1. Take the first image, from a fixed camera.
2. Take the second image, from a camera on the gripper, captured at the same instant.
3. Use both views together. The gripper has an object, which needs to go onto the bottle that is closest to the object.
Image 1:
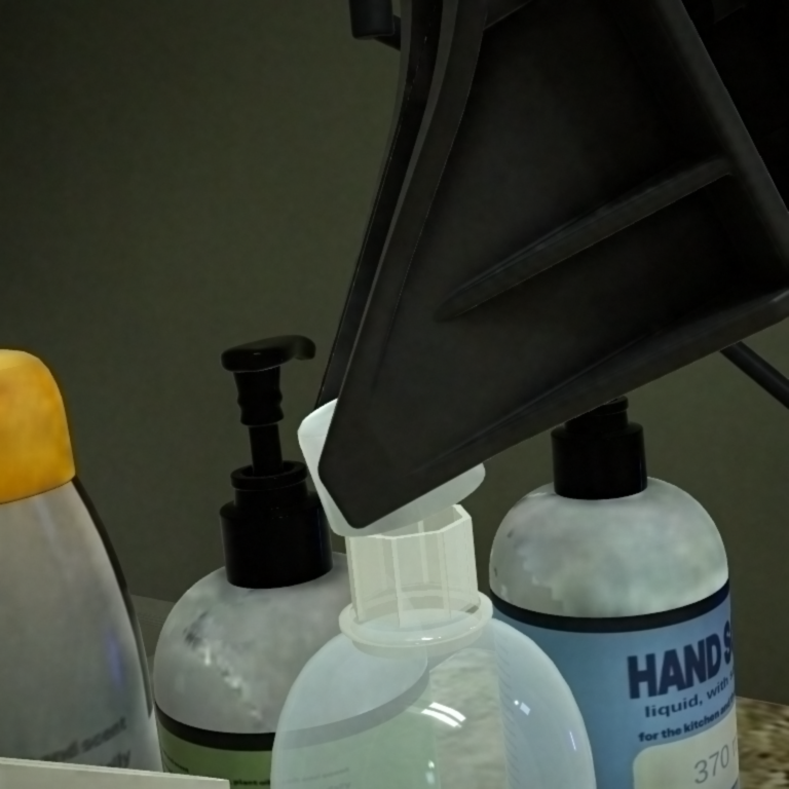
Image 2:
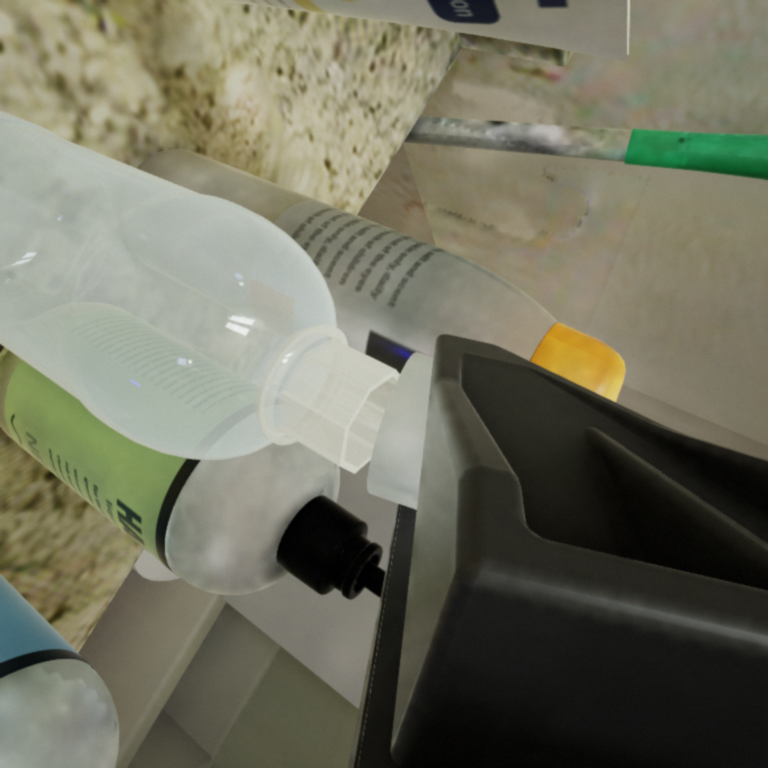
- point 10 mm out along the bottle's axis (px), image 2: (416, 445)
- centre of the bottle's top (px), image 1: (406, 519)
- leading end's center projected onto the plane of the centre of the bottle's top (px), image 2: (375, 412)
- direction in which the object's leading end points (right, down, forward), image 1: [0.35, 0.92, 0.20]
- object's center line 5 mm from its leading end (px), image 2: (417, 430)
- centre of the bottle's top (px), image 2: (374, 422)
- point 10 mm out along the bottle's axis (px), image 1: (400, 465)
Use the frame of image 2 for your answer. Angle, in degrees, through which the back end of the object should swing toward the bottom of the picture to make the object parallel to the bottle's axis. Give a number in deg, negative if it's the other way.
9
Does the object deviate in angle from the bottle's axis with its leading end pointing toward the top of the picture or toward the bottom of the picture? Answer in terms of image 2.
down
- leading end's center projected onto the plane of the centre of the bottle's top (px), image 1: (410, 522)
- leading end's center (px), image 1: (408, 499)
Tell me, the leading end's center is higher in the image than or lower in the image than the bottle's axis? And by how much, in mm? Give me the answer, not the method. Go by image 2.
1.8 mm higher
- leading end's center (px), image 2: (393, 422)
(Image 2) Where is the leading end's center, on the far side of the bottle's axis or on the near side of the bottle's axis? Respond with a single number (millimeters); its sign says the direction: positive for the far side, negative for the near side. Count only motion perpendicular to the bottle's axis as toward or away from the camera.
-2.0
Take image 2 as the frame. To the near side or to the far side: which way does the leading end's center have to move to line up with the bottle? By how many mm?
2.0 mm to the far side
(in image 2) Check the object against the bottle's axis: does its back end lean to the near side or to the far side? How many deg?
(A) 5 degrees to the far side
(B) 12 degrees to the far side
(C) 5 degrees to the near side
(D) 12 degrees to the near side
B
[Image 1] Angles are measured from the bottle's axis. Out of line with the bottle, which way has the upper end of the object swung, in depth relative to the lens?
Toward the lens
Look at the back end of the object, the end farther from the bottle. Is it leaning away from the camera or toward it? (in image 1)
Toward it
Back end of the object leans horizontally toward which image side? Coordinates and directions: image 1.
Left
